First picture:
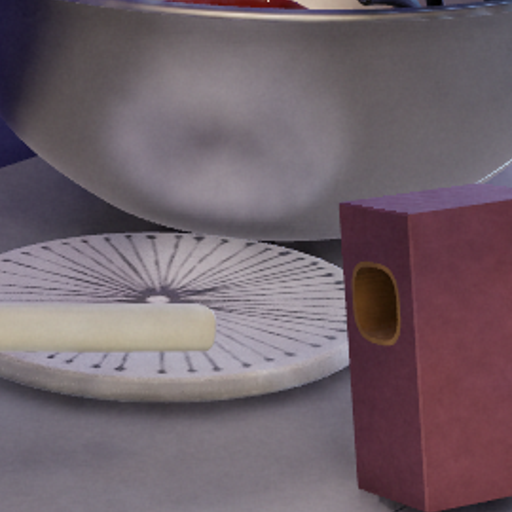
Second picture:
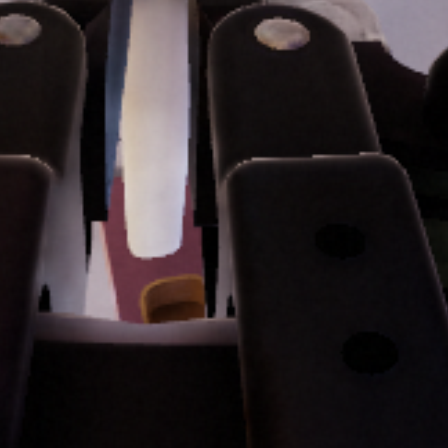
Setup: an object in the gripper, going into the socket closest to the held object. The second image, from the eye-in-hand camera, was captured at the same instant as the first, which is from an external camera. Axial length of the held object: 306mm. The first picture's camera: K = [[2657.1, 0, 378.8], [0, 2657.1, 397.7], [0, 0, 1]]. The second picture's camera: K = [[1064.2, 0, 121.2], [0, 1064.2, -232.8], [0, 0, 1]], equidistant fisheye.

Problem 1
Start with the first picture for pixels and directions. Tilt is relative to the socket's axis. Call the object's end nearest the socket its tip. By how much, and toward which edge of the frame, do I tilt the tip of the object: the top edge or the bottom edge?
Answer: 6.6° toward the top edge
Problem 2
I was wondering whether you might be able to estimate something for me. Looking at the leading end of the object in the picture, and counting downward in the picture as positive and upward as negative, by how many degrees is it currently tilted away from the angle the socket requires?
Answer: +6.6°
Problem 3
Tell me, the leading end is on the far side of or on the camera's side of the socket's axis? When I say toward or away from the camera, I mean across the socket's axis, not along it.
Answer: camera's side
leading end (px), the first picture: (205, 327)
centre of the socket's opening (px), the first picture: (375, 303)
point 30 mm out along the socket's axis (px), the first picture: (245, 324)
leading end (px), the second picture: (154, 239)
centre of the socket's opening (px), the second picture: (179, 305)
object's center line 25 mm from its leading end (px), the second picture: (153, 194)
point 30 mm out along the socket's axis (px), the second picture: (180, 251)
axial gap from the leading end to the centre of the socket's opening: 41.8 mm
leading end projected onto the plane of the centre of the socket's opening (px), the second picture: (155, 316)
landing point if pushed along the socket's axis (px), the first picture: (390, 297)
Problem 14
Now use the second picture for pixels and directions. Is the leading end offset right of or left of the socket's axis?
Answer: left
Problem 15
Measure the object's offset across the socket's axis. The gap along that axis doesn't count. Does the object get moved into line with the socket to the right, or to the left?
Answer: right
